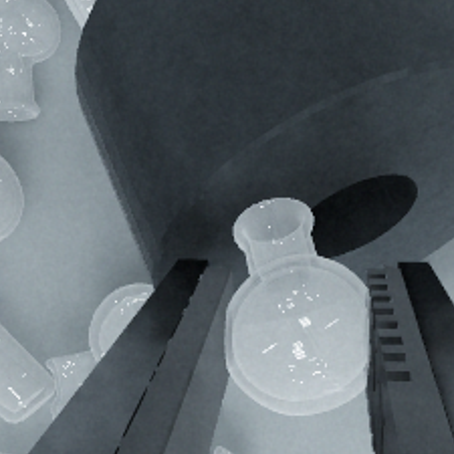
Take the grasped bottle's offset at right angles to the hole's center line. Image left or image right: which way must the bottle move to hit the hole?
Image right
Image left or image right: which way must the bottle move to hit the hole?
Image right
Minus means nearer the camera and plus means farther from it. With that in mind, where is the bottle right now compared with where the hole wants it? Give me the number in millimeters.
-16 mm
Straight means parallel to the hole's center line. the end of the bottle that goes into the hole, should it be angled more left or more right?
left
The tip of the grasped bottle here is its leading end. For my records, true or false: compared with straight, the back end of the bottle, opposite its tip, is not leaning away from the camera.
True
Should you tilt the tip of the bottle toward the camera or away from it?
toward
